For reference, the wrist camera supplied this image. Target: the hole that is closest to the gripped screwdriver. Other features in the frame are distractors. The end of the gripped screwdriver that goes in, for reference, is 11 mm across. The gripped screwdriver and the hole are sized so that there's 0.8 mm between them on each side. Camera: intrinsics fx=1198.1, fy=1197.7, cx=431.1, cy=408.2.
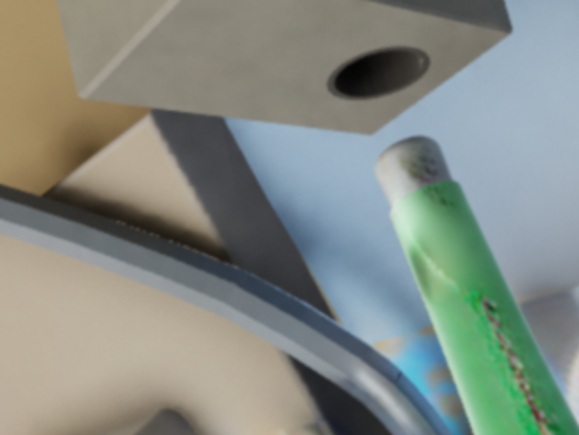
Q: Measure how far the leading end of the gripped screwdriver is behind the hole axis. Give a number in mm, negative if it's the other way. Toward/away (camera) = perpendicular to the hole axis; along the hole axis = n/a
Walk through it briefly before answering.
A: Leading end at [402, 149], hole at [378, 74]
Gap along the axis ≈ 11.4 mm
Pushed straight in, it lands at [382, 73]
Its miss has a component of 0.5 px away from the viewer
Scale that way ≈ 3.22 px/mm
Offset = 0.5 / 3.22 = 0.2 mm
Answer: +0.2
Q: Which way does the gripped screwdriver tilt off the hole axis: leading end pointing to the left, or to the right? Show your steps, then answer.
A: Leading end at [402, 149]
30 mm back along its center line: [489, 346]
If it were straight, that would be at [459, 357]
The difference has a component of 32.5 px to the right
At about 7.59 px/mm, that's 32.5 / 7.59 = 4.3 mm
Its tail end leans asin(4.3 / 30) = 8° that way, so its leading end points to the left
Answer: left
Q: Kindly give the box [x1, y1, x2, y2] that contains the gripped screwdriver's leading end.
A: [370, 130, 435, 168]
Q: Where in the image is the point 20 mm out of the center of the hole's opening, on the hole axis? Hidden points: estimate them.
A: [414, 208]
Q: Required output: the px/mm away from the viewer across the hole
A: 3.2
